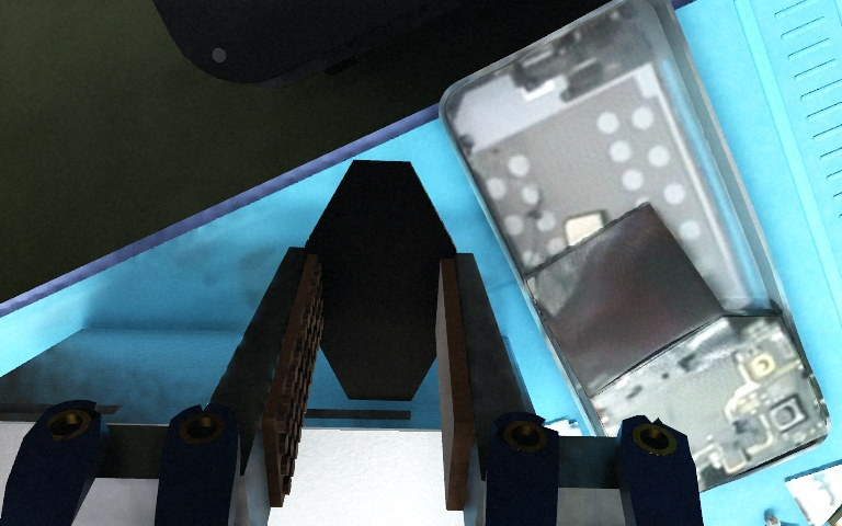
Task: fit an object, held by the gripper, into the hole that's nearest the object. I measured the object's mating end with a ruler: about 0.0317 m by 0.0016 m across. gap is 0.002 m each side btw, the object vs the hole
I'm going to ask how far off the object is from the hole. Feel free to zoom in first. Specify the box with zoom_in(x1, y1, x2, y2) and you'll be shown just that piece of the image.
zoom_in(210, 90, 570, 450)
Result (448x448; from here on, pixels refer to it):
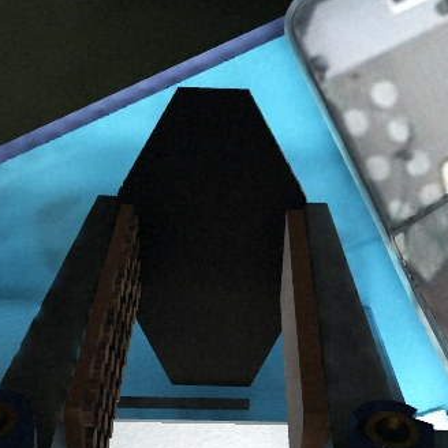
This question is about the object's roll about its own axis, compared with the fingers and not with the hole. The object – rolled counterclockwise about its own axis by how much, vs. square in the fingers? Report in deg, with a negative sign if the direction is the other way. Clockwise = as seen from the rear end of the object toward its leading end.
-1
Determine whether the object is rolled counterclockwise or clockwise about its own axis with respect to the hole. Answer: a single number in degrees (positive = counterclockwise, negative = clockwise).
1
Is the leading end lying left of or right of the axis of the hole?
right
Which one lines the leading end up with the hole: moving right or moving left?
left
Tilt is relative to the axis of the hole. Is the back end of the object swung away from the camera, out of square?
No
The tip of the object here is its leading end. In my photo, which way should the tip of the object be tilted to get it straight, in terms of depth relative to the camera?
Toward the camera
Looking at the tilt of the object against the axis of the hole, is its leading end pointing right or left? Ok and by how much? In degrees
0°
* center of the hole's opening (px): (163, 402)
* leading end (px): (211, 383)
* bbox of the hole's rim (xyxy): [74, 395, 249, 410]
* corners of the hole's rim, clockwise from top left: (80, 395), (249, 398), (249, 410), (74, 407)
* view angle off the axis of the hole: 65°
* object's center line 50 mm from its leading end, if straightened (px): (211, 143)
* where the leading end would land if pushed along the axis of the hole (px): (211, 401)
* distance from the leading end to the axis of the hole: 9.8 mm
